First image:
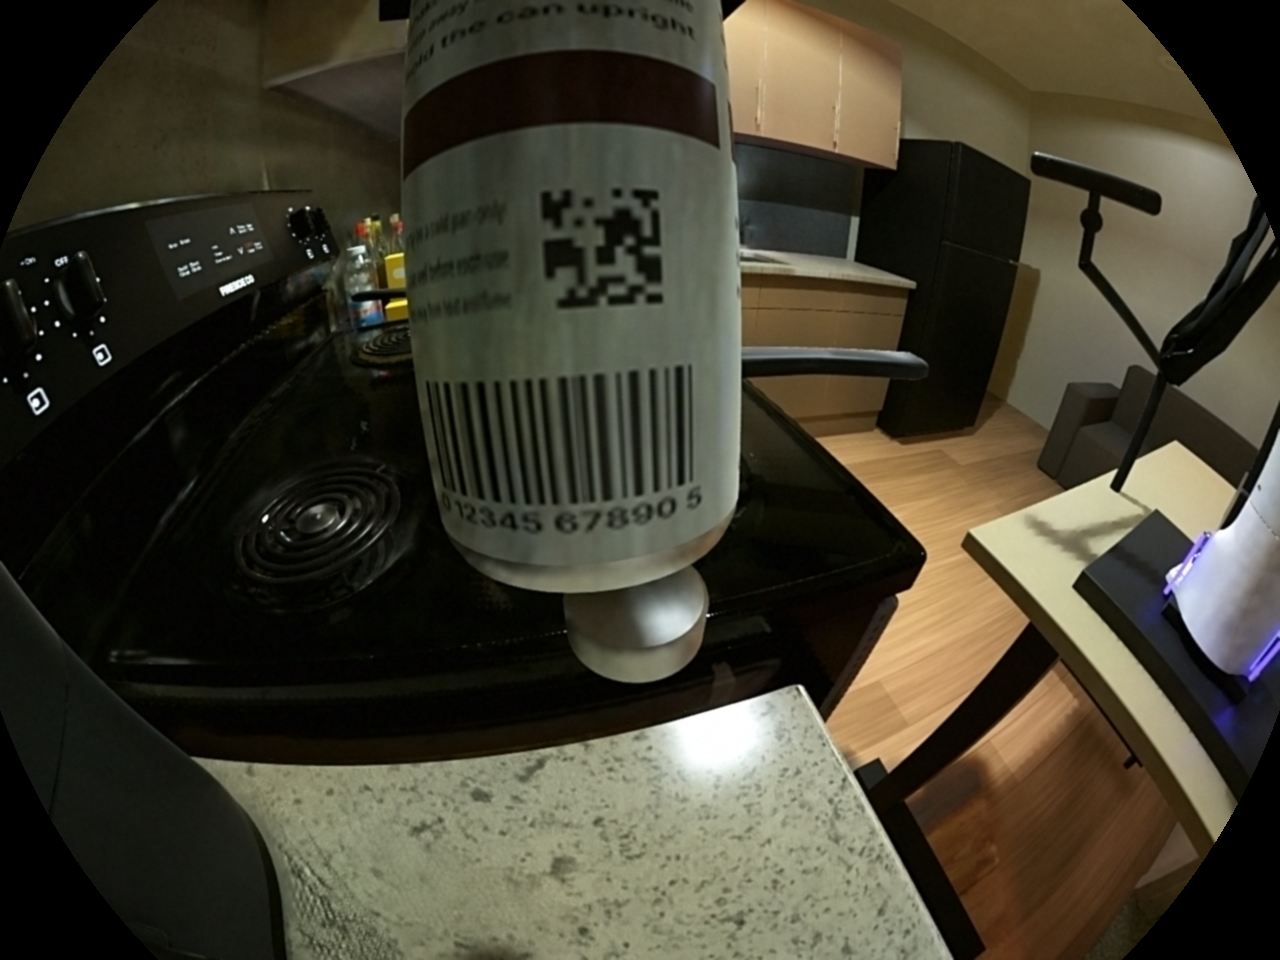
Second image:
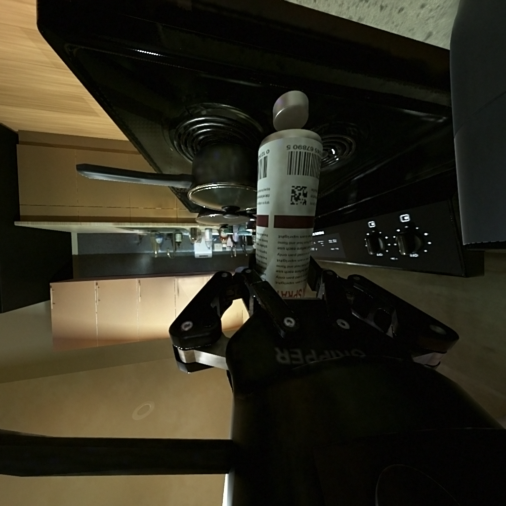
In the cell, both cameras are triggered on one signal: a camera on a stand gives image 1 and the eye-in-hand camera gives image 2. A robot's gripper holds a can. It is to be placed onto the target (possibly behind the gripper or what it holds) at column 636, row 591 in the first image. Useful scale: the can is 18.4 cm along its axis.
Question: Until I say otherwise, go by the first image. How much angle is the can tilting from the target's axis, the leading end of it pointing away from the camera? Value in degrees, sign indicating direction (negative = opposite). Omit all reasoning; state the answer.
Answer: -13
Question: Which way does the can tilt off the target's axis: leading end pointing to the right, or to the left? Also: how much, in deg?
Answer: right, 3°
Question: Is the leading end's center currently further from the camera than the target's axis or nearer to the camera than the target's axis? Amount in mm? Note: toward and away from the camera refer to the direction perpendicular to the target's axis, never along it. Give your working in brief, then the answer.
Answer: The first image: leading end at (591, 516), target at (636, 591)
The second image: leading end at (289, 144), target at (290, 121)
Let g be the gap along the axis, d the offset away from the first image's camera, and s the offset to the right in the first image
s ≈ -7.8 mm
In the first image it looks 13.5 mm out along the axis: 0.67 g + 0.74 d + 0.05 s = 13.5
In the second image it looks -0.9 mm across the axis (right is positive): -0.61 d - 0.79 s = -0.9
Solving: g = 7.9 mm, d = 11.6 mm
Answer: further, 11.6 mm
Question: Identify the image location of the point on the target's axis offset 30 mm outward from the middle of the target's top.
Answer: (639, 443)
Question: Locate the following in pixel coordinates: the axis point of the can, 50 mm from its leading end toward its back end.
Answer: (570, 232)
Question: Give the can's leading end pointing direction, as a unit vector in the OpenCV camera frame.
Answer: [0.04, 0.93, 0.37]
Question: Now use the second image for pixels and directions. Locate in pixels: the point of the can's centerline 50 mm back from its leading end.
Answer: (285, 205)
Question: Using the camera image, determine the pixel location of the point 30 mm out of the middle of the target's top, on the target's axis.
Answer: (291, 161)
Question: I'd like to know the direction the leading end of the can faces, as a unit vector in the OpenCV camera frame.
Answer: [0.02, -0.97, -0.24]
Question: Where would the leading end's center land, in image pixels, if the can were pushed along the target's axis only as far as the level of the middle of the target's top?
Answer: (289, 135)
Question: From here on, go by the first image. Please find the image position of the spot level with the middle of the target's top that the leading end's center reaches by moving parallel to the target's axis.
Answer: (593, 548)
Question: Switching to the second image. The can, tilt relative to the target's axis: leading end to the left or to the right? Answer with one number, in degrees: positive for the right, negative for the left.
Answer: 6
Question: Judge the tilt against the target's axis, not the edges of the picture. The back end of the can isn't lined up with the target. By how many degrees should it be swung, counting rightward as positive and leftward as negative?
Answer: +6°
